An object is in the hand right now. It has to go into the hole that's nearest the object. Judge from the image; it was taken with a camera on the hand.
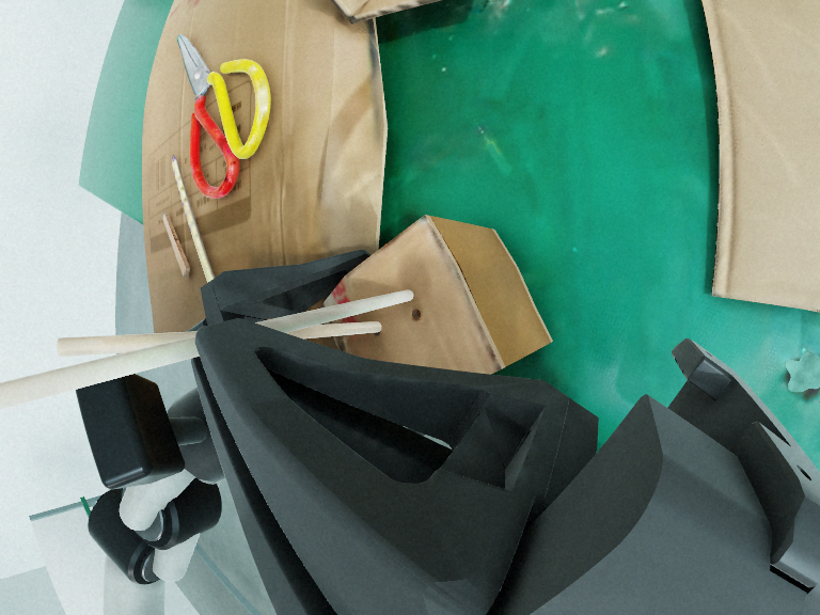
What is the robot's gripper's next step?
Tilt the object's tail end 3.9° toward the top of the picture and 4.8° further from the camera, pivoting on its leading end. Move the object 8 mm toward the bottom of the picture and 2 mm nearer to the camera. Then slide it straight in.

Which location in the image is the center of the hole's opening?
(416, 313)

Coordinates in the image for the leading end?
(409, 295)

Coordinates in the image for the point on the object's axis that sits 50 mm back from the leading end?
(336, 312)

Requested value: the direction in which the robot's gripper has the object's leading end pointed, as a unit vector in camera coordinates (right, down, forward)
[0.47, -0.14, 0.87]

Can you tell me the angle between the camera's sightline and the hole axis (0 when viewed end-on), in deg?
33.1°

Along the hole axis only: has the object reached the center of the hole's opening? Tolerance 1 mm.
Yes

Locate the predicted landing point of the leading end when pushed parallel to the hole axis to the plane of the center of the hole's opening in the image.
(410, 295)
